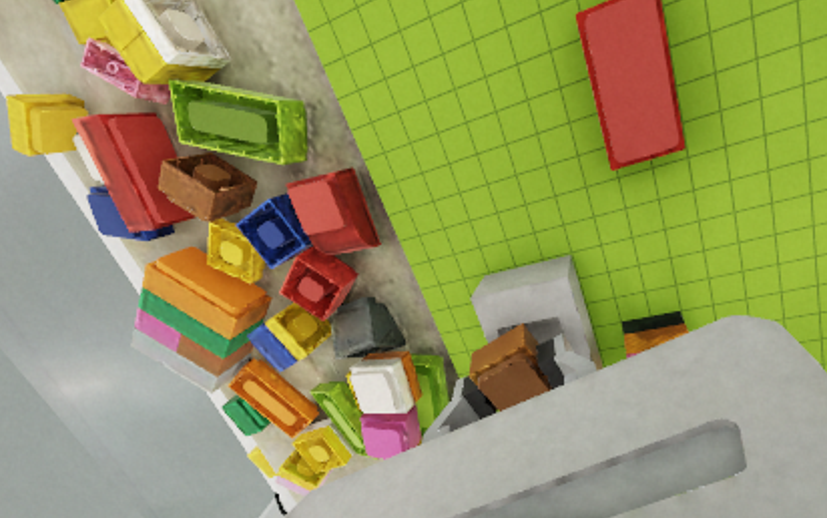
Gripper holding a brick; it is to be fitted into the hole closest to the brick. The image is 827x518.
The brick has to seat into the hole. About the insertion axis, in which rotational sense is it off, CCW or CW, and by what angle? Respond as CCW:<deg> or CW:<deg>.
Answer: CCW:15.7
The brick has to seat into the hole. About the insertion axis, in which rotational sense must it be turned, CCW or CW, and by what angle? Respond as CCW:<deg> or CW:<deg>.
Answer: CW:15.7
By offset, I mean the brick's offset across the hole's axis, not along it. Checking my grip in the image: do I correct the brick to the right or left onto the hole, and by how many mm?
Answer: Right, 9.7 mm
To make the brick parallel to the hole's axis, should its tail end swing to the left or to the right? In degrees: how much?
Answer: 11.0° left
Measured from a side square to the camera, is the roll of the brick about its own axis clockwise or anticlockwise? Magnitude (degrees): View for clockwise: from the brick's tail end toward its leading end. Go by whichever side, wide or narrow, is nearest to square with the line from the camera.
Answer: 32.7° anticlockwise
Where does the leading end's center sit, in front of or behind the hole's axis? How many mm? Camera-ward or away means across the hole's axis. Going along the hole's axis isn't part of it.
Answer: 4.4 mm behind
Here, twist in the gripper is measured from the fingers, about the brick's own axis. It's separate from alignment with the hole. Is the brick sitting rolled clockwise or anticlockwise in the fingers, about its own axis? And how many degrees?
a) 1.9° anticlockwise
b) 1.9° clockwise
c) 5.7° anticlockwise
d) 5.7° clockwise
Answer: c
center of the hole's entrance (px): [536, 350]
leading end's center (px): [514, 359]
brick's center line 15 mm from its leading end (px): [514, 378]
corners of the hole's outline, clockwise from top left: [496, 328], [558, 316], [575, 371], [516, 380]
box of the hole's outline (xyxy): [496, 316, 575, 380]
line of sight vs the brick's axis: 35.8°
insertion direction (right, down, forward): [0.18, -0.39, 0.90]
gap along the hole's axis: 7.2 mm
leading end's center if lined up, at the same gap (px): [534, 357]
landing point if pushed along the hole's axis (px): [516, 351]
